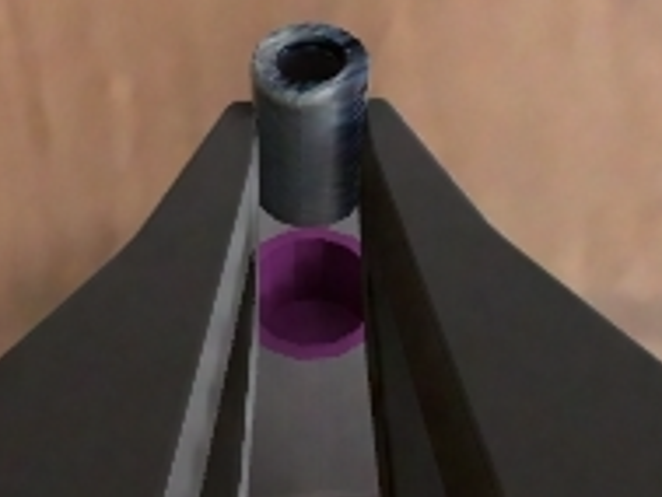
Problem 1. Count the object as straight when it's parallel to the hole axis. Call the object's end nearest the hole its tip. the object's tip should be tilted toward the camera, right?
yes
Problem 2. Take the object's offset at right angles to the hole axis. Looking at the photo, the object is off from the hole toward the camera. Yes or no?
Yes
